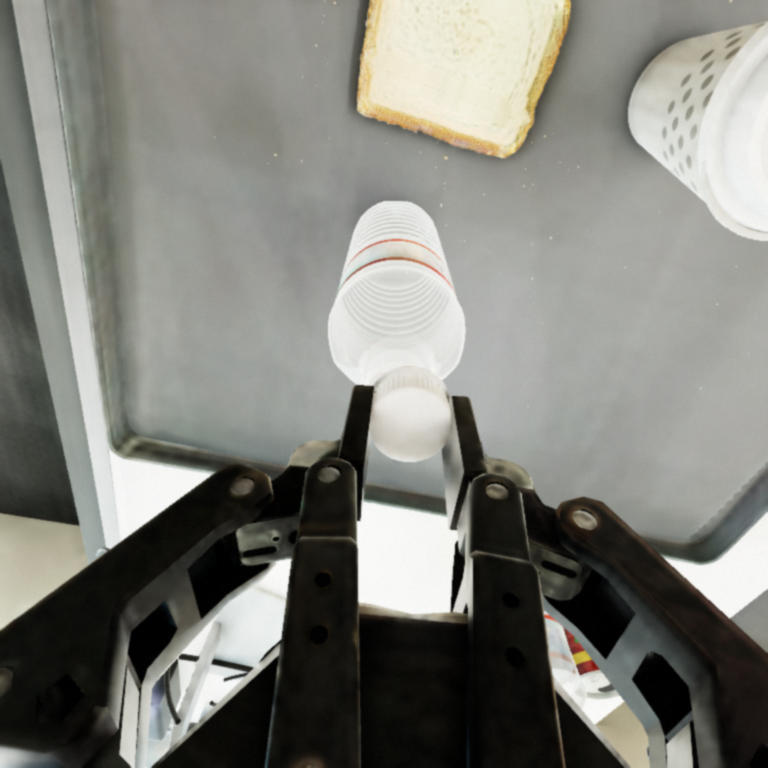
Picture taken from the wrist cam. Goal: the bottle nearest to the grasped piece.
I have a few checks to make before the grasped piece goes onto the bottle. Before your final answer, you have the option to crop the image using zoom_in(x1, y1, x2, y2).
zoom_in(340, 320, 490, 470)
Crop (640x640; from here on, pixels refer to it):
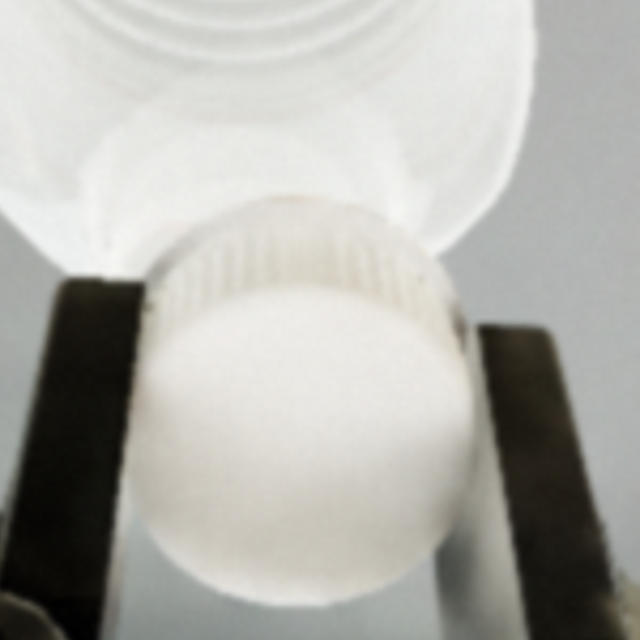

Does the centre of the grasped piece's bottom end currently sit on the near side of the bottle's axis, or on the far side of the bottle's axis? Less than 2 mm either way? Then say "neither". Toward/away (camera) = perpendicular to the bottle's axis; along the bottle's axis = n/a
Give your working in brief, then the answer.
Leading end at [292, 358], bottle at [237, 323]
Gap along the axis ≈ 8.4 mm
Pushed straight on, it lands at [291, 297]
Its miss has a component of 24.9 px to the near side
Scale that way ≈ 10.09 px/mm
Offset = 24.9 / 10.09 = 2.5 mm
=> Near side

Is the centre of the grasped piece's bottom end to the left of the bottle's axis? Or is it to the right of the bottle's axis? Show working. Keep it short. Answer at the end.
Leading end at [292, 358], bottle at [237, 323]
Gap along the axis ≈ 8.4 mm
Pushed straight on, it lands at [291, 297]
Its miss has a component of 53.3 px right
Scale that way ≈ 12.26 px/mm
Offset = 53.3 / 12.26 = 4.3 mm
=> Right

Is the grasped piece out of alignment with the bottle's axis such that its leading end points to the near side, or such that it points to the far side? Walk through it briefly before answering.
If it were straight, the grasped piece would be seen about 36° from end-on
It's seen about 25° from end-on
Its rear end leans 36 - 25 = 11° to the near side, so its leading end points to the far side
=> Far side

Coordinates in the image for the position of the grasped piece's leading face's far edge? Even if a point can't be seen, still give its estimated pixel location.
[293, 513]

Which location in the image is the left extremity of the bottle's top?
[102, 323]

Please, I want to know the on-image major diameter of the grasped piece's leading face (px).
352

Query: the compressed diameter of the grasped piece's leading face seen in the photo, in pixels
318

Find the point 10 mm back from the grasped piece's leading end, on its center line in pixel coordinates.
[296, 416]

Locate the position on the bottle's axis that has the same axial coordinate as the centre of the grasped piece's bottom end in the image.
[237, 384]
